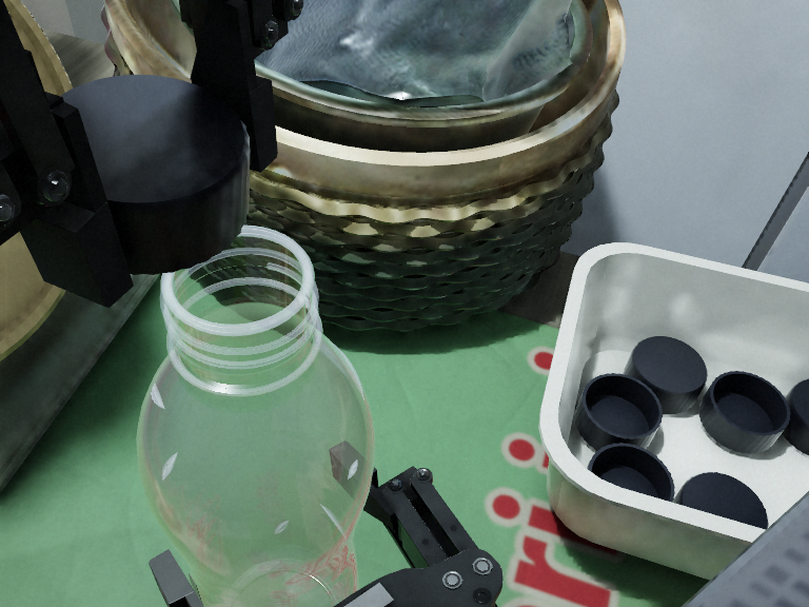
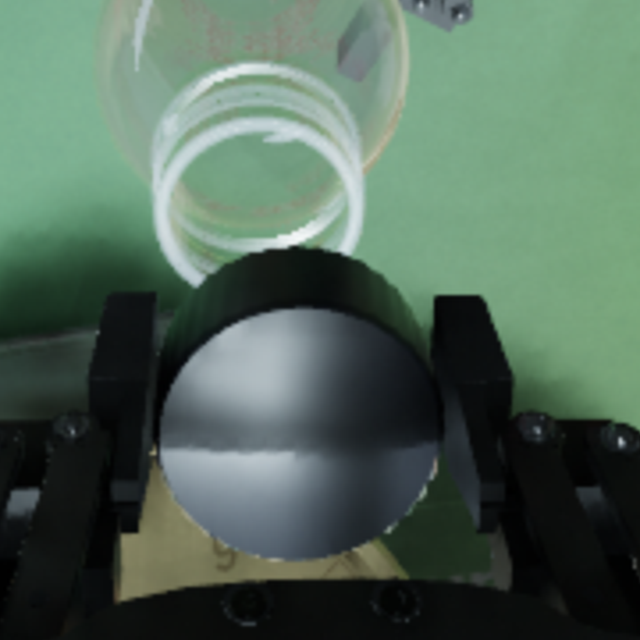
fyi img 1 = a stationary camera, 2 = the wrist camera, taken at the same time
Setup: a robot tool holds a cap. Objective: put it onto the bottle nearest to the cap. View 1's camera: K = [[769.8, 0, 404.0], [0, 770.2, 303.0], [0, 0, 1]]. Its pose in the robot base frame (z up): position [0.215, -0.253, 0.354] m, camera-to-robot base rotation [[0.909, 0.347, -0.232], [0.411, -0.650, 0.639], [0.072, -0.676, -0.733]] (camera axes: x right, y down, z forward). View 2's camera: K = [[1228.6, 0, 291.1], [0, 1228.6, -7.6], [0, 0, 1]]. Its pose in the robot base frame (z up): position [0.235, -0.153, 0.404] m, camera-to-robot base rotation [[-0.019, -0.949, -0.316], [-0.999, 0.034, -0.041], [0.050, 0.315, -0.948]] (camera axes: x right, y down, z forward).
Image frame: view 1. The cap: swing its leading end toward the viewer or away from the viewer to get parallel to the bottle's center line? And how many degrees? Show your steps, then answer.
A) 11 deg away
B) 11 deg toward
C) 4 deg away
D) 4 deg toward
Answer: Leading end at (149, 202)
10 mm back along its center line: (145, 165)
If it were straight, that would be at (141, 163)
The difference has a component of 2.1 px toward the viewer
At about 3.07 px/mm, that's 2.1 / 3.07 = 0.7 mm
Its tail end leans asin(0.7 / 10) = 4° that way, so its leading end points away from the viewer
Answer: D

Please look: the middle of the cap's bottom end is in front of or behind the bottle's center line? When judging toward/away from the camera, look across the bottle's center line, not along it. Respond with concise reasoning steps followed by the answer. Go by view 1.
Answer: View 1: leading end at (149, 202), bottle at (238, 273)
View 2: leading end at (293, 370), bottle at (259, 216)
Let g be the gap along the axis, d the offset away from view 1's camera, and s the offset to the right in view 1
s ≈ -15.6 mm
In view 1 it looks 16.7 mm out along the axis: 0.71 g + 0.7 d + 0.04 s = 16.7
In view 2 it looks 3.9 mm across the axis (right is positive): -0.77 d - 0.64 s = 3.9
Solving: g = 16.6 mm, d = 7.9 mm
Answer: Behind

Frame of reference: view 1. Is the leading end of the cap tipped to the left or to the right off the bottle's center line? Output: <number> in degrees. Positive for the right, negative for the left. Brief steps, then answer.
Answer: Leading end at (149, 202)
10 mm back along its center line: (145, 165)
If it were straight, that would be at (141, 163)
The difference has a component of 4.3 px to the right
At about 5.28 px/mm, that's 4.3 / 5.28 = 0.8 mm
Its tail end leans asin(0.8 / 10) = 5° that way, so its leading end points to the left
Answer: -5
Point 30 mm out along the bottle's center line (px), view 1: (224, 164)
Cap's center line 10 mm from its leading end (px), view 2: (297, 406)
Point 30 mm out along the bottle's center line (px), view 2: (265, 325)
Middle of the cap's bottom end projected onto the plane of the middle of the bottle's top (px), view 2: (288, 308)
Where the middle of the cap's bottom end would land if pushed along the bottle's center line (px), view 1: (162, 259)
